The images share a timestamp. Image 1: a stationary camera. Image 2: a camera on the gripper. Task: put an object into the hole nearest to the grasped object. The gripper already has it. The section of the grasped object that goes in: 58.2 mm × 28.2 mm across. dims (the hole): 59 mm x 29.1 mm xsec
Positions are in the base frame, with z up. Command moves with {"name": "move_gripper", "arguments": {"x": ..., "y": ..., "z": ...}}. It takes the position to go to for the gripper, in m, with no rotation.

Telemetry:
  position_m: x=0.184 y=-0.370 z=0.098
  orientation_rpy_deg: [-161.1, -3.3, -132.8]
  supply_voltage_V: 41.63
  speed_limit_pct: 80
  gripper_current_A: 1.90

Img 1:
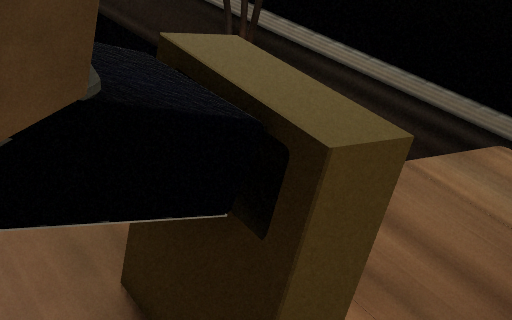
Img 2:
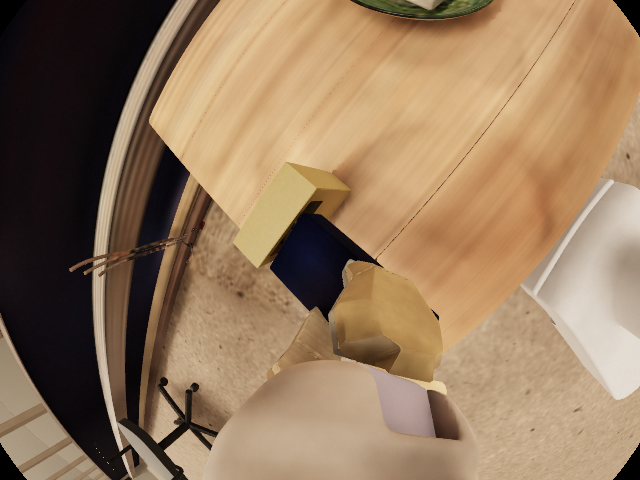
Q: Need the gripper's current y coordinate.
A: -0.370
